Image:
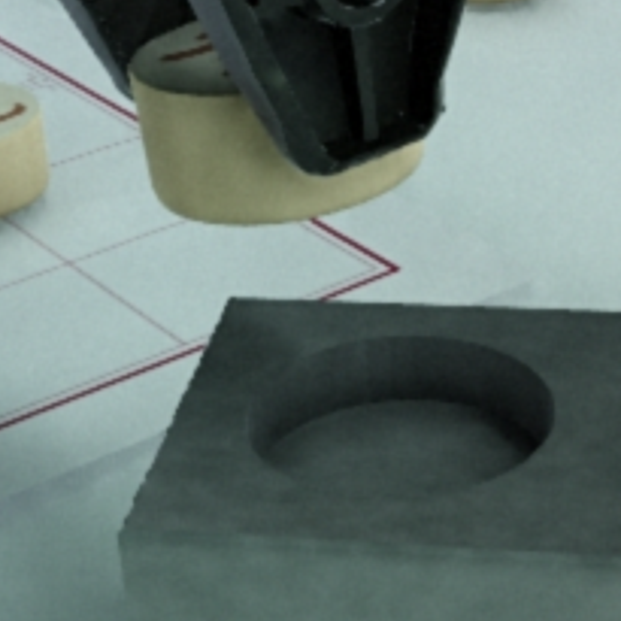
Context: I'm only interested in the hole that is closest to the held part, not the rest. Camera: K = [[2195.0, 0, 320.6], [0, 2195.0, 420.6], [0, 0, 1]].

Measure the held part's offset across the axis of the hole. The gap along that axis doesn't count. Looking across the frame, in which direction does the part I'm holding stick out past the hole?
To the left.

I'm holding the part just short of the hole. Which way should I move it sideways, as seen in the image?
Right.

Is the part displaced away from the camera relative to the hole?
Yes

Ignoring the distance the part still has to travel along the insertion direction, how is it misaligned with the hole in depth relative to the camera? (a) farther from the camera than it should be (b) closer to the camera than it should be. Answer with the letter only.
a

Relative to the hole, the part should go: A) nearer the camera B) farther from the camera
A

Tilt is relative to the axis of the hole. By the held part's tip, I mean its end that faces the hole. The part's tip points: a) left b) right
b

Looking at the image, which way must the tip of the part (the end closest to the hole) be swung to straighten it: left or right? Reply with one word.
left

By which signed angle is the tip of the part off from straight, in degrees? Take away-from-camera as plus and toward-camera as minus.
-3°

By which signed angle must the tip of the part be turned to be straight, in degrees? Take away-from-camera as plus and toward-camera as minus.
+3°

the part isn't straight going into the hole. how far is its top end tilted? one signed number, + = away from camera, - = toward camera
+3°
